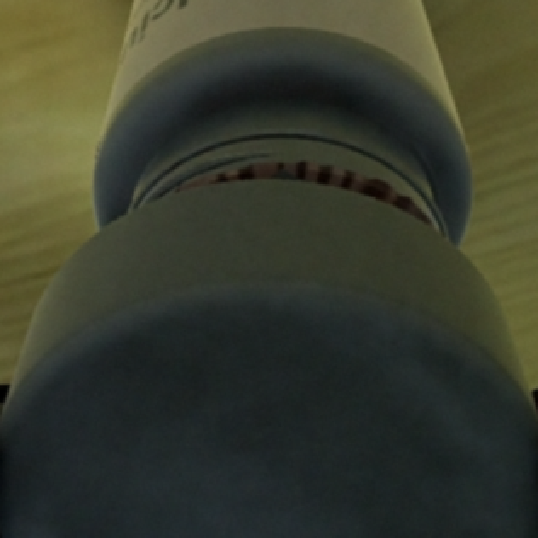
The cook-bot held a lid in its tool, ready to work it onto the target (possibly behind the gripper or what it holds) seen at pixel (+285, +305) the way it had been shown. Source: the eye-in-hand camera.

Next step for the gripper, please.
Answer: Tilt the lid's back end 7° to the far side, pivoting on its leading end. Move the lid 2.1 mm right and 1.8 mm to the far side. Then push it straight on.

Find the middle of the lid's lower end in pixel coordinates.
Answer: (267, 388)

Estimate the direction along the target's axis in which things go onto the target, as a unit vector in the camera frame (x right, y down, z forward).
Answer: [0.03, -0.54, 0.84]

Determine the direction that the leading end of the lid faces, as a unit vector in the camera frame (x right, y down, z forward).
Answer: [0.03, -0.44, 0.90]

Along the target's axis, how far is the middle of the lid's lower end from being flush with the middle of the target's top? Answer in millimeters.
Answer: 13.8 mm
